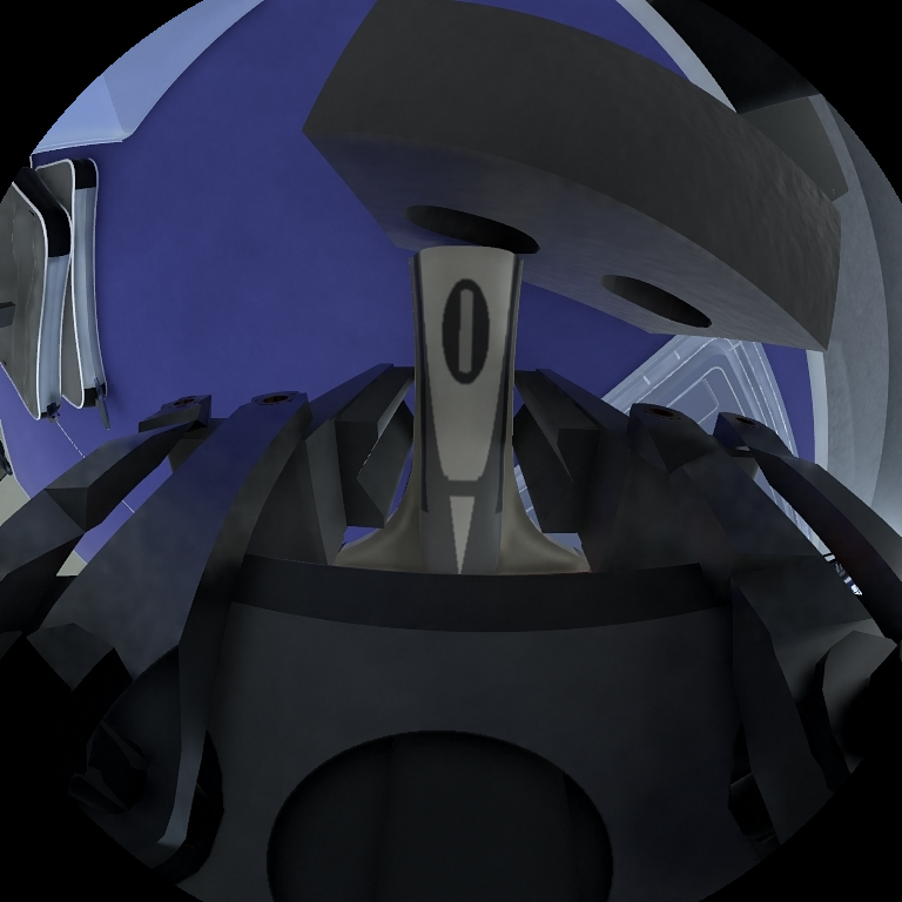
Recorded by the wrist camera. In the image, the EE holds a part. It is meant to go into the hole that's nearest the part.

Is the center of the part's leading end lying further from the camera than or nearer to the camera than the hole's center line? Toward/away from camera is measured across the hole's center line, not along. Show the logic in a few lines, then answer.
Leading end at (466, 259), hole at (470, 230)
Gap along the axis ≈ 6.1 mm
Pushed straight in, it lands at (471, 242)
Its miss has a component of 11.6 px further from the camera
Scale that way ≈ 0.88 px/mm
Offset = 11.6 / 0.88 = 13.2 mm
=> further
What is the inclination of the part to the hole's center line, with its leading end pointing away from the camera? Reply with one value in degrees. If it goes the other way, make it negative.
11
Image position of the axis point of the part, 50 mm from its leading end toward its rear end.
(463, 418)
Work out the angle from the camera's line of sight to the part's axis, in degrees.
68 degrees
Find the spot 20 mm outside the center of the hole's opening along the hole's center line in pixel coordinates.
(451, 295)
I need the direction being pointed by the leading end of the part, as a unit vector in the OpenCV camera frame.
[0.02, -0.99, -0.15]
